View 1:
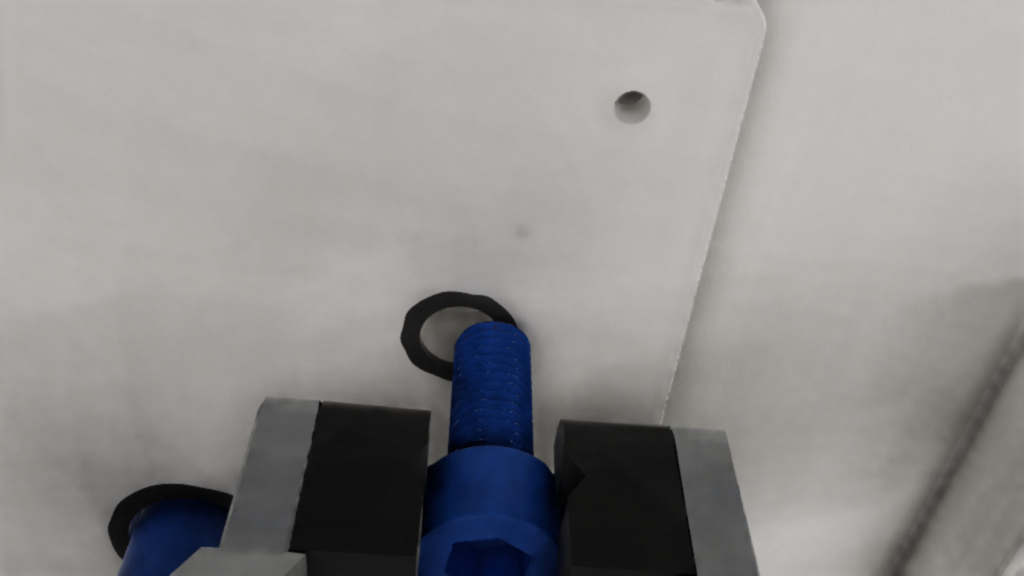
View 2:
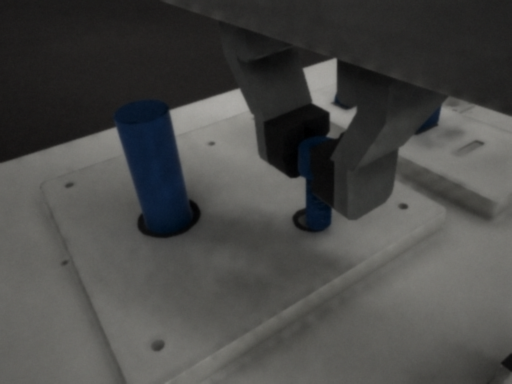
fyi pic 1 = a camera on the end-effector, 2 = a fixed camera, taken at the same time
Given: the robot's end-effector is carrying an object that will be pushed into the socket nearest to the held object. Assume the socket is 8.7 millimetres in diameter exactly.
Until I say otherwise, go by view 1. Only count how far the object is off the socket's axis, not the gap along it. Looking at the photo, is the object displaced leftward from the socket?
No
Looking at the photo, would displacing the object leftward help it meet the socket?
Yes
